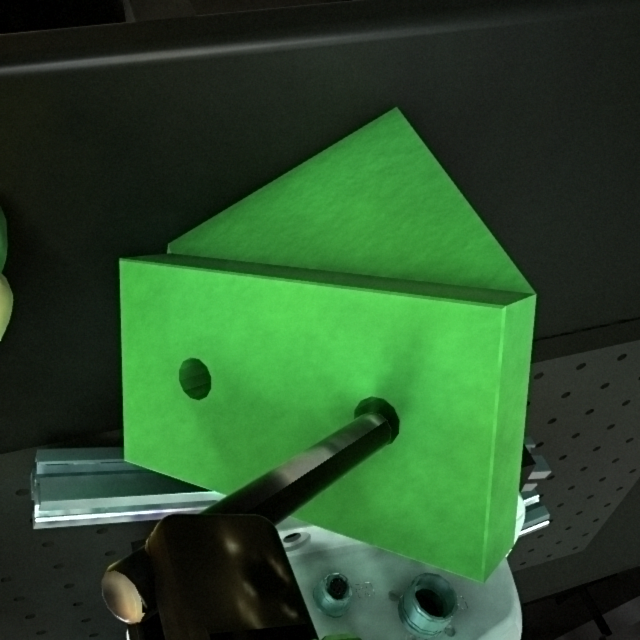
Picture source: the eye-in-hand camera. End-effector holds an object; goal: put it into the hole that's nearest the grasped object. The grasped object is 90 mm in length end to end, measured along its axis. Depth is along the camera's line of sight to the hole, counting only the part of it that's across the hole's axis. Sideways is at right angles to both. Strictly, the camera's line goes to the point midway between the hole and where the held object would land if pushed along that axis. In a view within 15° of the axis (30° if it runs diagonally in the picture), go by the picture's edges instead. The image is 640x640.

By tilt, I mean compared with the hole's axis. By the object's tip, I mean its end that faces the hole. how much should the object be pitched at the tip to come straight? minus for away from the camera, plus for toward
+2°
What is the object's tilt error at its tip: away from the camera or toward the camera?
The tip is off by 2° away from the camera.
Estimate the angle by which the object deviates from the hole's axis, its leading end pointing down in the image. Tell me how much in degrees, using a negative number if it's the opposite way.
-2
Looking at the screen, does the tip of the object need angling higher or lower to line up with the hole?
Lower
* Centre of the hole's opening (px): (376,421)
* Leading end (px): (376,428)
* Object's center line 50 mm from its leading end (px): (266,501)
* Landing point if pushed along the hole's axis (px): (379,427)
